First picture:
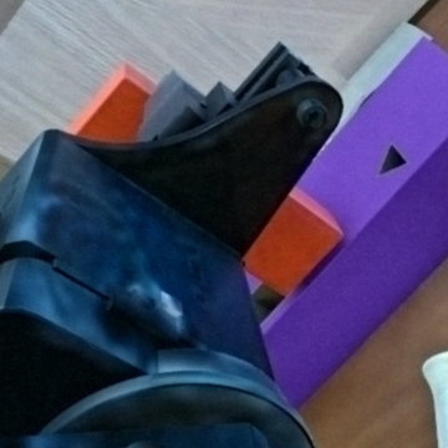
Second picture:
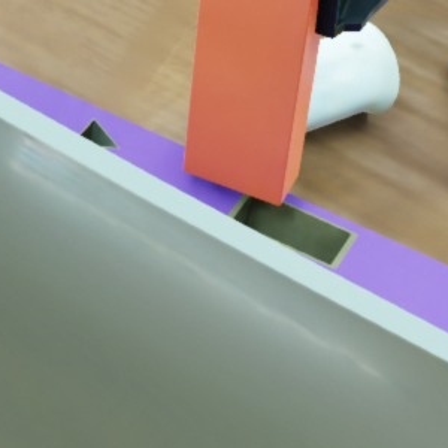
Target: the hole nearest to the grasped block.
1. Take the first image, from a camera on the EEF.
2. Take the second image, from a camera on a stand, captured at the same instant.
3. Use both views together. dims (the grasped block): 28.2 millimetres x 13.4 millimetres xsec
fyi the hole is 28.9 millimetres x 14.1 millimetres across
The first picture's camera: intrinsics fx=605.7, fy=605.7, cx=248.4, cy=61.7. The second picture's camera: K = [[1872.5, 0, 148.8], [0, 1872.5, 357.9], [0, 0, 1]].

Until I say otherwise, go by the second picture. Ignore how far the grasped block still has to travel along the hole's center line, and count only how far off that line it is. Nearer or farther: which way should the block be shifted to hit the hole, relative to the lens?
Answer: Nearer
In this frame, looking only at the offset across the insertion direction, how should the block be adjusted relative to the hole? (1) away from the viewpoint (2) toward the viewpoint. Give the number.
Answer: 2
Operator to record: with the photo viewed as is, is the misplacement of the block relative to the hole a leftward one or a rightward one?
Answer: Leftward
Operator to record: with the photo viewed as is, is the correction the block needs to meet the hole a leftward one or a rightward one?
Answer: Rightward
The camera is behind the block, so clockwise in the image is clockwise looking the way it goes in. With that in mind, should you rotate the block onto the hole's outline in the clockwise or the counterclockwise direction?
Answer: Rotate it in the clockwise direction.
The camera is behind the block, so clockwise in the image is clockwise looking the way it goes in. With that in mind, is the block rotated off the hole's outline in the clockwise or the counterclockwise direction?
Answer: It's rotated off in the counterclockwise direction.
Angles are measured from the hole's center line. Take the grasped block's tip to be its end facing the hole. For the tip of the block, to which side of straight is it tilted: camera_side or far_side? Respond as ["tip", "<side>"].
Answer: ["tip", "far_side"]
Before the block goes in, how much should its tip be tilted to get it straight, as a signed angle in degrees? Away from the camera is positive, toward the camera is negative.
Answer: -3°
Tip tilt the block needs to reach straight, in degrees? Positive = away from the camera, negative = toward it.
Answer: -3°
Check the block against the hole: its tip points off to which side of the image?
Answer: Right
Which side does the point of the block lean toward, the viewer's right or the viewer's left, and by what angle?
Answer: The viewer's right, 4°
